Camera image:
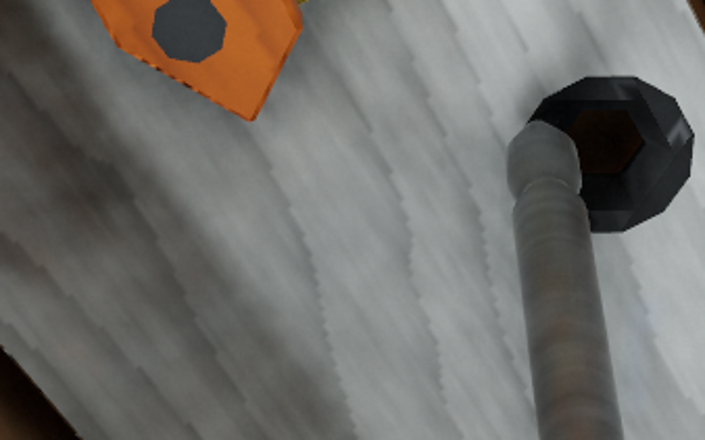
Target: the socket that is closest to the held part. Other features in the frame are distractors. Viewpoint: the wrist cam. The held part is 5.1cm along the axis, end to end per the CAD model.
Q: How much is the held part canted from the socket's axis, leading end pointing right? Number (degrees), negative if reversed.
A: 2

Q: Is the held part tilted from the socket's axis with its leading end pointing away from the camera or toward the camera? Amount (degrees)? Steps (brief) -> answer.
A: If it were straight, the held part would be seen about 30° from end-on
It's seen about 34° from end-on
Its back end leans 34 - 30 = 4° away from the camera, so its leading end points toward the camera
=> Toward, 4°

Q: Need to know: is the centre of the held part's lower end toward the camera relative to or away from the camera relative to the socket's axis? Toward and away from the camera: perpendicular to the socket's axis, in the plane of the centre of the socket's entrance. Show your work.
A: Leading end at (537,130), socket at (605,156)
Gap along the axis ≈ 0.8 mm
Pushed straight in, it lands at (535,123)
Its miss has a component of 48.4 px toward the camera
Scale that way ≈ 15.72 px/mm
Offset = 48.4 / 15.72 = 3.1 mm
=> Toward

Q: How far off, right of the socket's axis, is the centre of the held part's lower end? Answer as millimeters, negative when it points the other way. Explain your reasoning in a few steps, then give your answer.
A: Leading end at (537,130), socket at (605,156)
Gap along the axis ≈ 0.8 mm
Pushed straight in, it lands at (535,123)
Its miss has a component of 60.6 px left
Scale that way ≈ 17.91 px/mm
Offset = 60.6 / 17.91 = 3.4 mm
=> -3.4

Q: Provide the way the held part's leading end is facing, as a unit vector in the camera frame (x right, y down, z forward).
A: [-0.10, -0.70, 0.71]

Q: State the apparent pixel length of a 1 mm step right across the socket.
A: 17.8

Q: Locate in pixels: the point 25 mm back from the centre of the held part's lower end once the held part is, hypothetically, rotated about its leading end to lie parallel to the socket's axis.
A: (594,395)
